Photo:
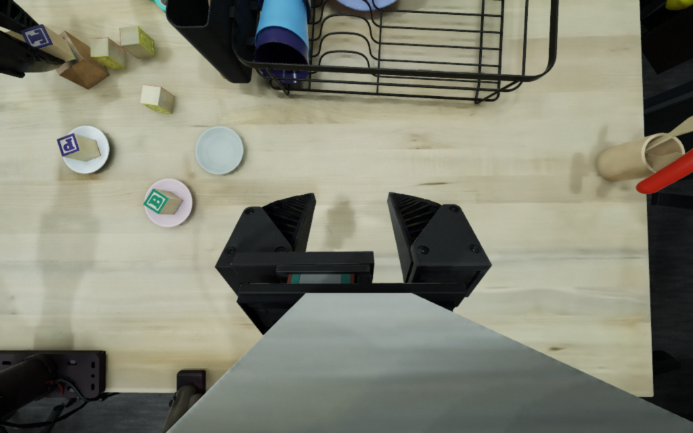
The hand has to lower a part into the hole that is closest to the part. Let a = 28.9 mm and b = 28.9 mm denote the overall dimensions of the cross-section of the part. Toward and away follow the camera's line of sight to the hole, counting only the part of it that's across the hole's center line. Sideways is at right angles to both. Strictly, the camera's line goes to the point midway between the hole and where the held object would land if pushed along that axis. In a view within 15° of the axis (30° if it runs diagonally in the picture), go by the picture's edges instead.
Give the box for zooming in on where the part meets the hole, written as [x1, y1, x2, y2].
[10, 0, 110, 100]
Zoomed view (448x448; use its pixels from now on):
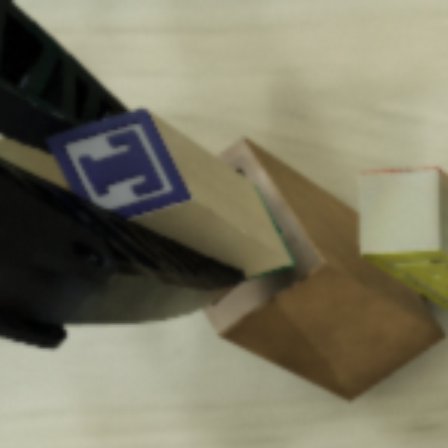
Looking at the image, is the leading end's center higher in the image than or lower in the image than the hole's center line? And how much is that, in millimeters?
2 mm lower
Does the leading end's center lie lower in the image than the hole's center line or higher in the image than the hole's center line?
Lower
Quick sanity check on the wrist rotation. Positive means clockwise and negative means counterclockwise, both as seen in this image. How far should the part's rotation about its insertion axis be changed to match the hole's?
-10°
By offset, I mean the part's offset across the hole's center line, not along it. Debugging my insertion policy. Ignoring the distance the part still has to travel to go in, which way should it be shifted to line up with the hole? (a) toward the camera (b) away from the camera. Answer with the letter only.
b
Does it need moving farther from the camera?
Yes.
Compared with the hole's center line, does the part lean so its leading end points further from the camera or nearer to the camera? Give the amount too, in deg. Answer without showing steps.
8° further
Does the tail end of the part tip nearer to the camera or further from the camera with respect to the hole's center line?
Nearer
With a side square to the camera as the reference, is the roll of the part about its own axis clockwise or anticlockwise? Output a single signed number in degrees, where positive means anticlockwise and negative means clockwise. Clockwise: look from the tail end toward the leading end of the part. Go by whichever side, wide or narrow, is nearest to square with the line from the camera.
-34
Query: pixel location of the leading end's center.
[230, 238]
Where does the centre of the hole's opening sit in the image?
[226, 227]
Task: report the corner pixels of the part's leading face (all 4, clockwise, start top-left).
[164, 210], [255, 183], [296, 265], [206, 293]
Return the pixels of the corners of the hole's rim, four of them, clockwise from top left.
[167, 216], [240, 167], [286, 238], [213, 288]
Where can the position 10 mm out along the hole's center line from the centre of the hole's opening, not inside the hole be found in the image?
[187, 204]
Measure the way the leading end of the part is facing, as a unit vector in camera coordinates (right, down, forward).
[-0.13, -0.01, 0.99]
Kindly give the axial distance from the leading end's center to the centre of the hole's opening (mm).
9
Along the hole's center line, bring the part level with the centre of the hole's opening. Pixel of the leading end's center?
[266, 259]
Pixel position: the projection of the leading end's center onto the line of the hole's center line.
[190, 206]
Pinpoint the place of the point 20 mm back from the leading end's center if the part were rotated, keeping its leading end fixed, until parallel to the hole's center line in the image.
[147, 190]
